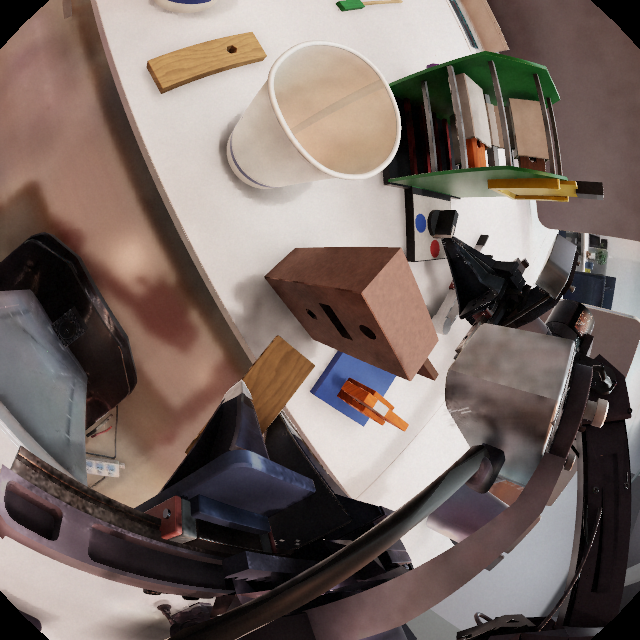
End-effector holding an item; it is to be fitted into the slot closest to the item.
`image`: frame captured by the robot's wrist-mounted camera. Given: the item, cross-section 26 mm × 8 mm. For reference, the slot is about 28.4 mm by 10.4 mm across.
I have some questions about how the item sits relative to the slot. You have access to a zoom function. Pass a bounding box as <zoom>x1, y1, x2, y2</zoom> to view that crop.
<zoom>210, 250, 410, 450</zoom>
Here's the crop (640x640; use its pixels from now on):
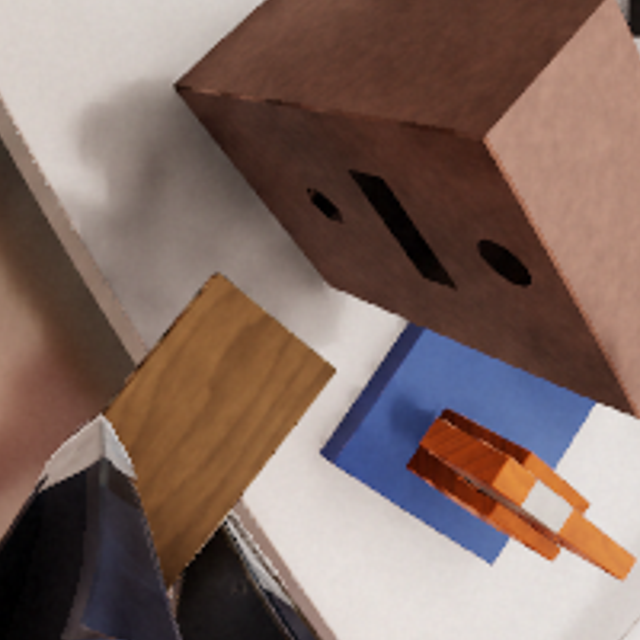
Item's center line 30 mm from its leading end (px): (163, 463)
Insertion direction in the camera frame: [0.65, -0.70, 0.30]
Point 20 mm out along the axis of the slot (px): (328, 315)
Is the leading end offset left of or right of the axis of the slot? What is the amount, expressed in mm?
Left, 6.0 mm
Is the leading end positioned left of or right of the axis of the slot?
Left
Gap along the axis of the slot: 26.8 mm
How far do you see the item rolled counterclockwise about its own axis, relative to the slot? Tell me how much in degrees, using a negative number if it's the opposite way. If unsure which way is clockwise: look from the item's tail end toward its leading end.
27
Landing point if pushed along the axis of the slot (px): (376, 210)
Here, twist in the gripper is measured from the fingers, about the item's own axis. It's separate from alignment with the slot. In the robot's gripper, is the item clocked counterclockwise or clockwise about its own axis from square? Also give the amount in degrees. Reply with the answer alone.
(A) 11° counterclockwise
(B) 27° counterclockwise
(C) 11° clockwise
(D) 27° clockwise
B
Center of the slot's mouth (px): (404, 231)
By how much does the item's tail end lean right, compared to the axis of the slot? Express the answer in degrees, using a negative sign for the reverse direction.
4
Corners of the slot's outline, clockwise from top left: (345, 168), (382, 177), (459, 291), (422, 277)
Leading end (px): (274, 321)
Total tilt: 4°
